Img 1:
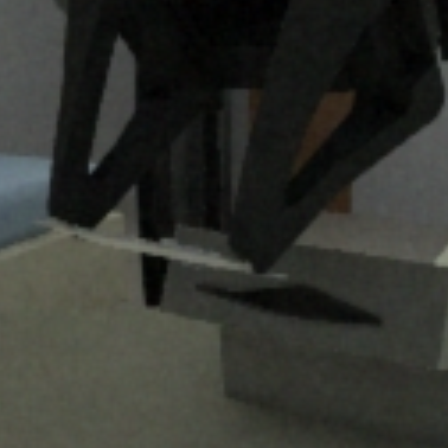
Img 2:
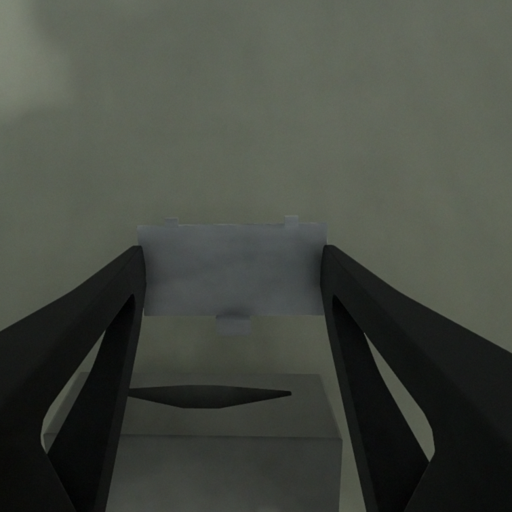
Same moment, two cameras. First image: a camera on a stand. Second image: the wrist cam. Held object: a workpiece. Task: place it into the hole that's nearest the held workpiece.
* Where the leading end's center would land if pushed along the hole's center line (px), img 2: (234,408)
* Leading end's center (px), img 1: (200,259)
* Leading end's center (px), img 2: (233,331)
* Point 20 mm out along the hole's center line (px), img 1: (250,290)
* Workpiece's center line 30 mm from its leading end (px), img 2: (231,244)
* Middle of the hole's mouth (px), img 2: (201,396)

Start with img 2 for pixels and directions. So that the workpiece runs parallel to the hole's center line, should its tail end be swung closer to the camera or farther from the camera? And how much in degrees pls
Farther, 1°
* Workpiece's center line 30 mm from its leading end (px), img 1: (130,237)
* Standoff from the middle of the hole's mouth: 29 mm
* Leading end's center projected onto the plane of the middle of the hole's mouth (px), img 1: (252,274)
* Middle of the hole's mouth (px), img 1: (282,297)

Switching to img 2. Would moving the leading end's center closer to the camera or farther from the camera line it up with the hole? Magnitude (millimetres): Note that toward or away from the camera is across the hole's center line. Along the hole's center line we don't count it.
Farther, 6 mm

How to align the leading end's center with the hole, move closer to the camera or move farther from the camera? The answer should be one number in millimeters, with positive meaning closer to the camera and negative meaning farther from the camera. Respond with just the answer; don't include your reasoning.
-6

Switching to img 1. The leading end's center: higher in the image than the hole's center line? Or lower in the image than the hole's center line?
Higher

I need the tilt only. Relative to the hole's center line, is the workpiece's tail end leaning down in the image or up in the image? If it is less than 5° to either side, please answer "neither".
neither

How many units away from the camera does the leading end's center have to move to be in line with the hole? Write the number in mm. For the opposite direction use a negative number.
-12

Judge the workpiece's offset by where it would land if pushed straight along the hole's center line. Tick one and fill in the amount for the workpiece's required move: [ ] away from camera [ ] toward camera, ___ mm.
Toward camera, 12 mm
